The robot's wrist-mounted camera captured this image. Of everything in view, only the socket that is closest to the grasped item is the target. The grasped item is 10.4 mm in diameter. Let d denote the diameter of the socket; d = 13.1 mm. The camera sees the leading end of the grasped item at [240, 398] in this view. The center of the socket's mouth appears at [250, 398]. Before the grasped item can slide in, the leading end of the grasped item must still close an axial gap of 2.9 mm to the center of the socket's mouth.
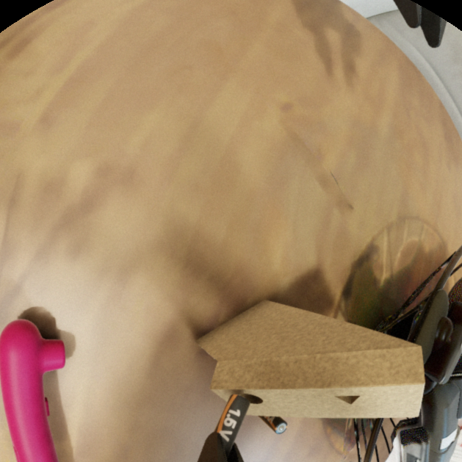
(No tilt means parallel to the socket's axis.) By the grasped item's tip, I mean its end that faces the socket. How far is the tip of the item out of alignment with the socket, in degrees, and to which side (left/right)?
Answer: 9 degrees, right
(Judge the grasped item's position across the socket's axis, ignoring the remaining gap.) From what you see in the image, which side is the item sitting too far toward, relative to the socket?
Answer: The left
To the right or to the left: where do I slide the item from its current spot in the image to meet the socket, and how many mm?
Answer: To the right, 4.5 mm
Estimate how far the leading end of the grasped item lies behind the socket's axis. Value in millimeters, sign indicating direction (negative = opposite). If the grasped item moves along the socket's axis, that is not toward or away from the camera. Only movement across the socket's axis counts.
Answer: -6.0
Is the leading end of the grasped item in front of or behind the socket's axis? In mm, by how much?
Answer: In front, 6.0 mm
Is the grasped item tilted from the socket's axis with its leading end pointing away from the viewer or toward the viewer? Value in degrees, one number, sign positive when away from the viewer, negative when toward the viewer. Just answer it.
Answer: 0
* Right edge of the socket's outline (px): [262, 401]
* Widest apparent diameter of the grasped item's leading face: 22 px
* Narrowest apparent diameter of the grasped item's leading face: 7 px
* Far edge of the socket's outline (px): [249, 402]
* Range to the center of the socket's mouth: 13.7 cm
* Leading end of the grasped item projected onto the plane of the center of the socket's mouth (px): [242, 392]
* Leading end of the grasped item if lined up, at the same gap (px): [248, 404]
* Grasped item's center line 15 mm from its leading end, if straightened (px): [233, 428]
